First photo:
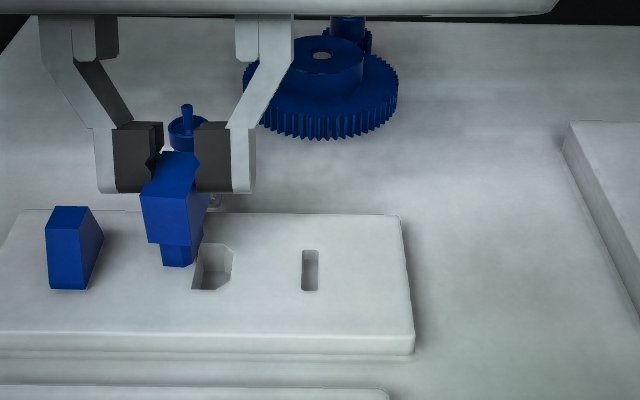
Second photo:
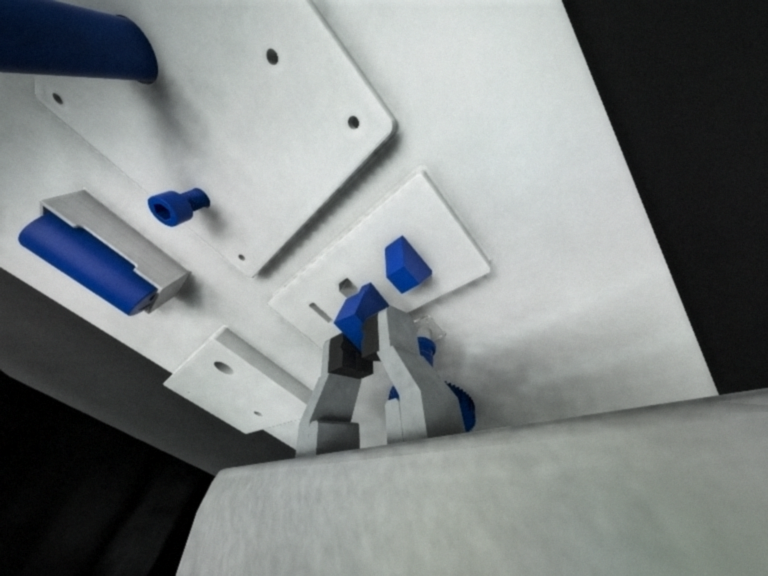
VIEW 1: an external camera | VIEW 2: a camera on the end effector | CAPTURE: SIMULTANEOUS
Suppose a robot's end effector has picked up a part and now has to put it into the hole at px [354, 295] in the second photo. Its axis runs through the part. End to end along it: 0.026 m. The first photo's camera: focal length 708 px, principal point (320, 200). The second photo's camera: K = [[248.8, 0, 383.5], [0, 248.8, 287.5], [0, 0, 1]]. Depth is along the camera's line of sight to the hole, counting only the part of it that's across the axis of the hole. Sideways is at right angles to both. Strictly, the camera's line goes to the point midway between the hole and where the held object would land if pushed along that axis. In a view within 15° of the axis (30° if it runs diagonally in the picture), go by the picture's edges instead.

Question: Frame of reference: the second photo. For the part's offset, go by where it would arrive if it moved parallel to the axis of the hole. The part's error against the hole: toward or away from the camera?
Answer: Toward
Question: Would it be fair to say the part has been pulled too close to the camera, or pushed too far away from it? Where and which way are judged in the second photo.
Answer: pulled
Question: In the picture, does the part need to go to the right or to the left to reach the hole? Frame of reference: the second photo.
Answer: It needs to go to the left.
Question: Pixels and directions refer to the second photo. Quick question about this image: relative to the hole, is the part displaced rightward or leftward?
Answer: It's displaced rightward.
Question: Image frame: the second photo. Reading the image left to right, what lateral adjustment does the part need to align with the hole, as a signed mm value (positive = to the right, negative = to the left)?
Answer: -9.7 mm
